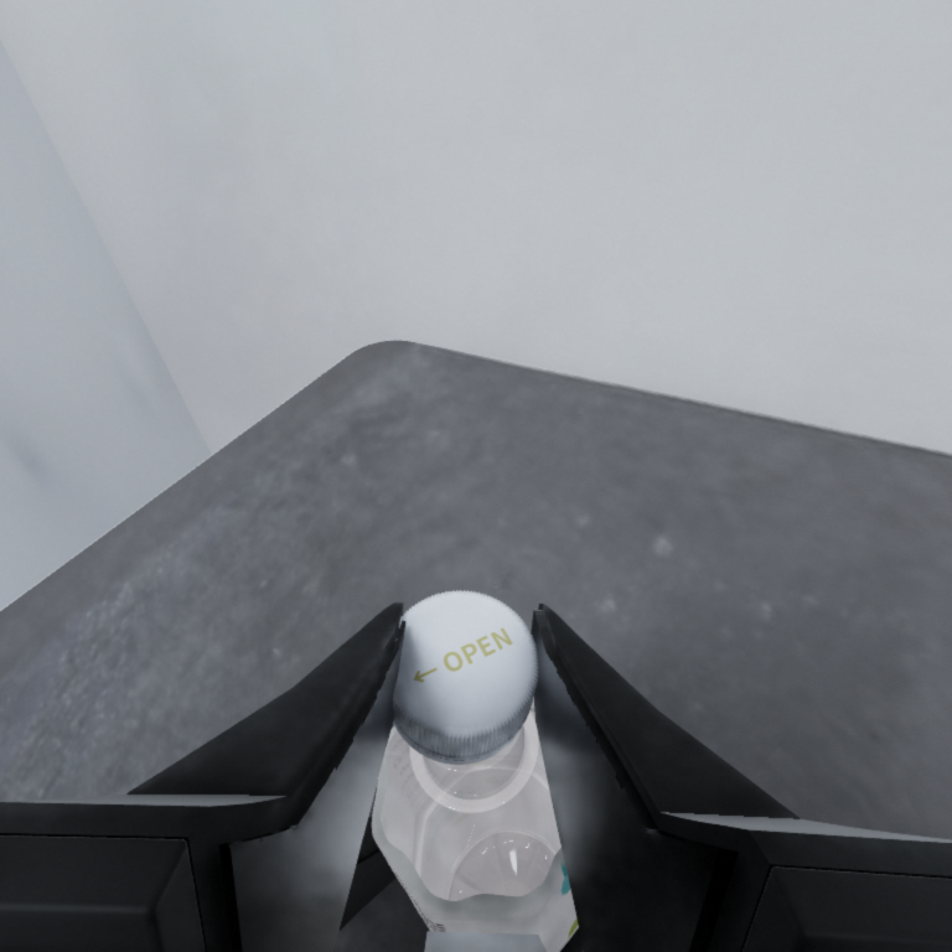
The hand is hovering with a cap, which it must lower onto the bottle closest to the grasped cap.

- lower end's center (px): (459, 688)
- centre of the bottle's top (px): (468, 714)
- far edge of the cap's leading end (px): (445, 625)
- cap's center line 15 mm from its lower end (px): (461, 655)
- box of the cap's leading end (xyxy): [387, 624, 530, 765]
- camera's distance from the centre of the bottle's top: 13.7 cm
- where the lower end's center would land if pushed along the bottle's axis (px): (465, 715)
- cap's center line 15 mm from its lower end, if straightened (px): (449, 650)

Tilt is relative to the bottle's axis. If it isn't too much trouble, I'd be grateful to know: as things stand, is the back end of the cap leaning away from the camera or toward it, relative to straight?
Toward

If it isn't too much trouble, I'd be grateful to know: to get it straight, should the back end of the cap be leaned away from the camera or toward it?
Away

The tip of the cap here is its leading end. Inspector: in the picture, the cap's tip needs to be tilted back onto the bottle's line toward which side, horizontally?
Right

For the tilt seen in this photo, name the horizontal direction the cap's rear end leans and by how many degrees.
Right, 7.7°

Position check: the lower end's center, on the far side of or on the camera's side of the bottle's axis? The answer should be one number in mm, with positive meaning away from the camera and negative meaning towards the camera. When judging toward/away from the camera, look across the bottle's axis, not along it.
-0.1

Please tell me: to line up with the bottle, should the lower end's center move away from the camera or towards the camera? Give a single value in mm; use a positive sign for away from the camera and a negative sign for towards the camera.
0.1
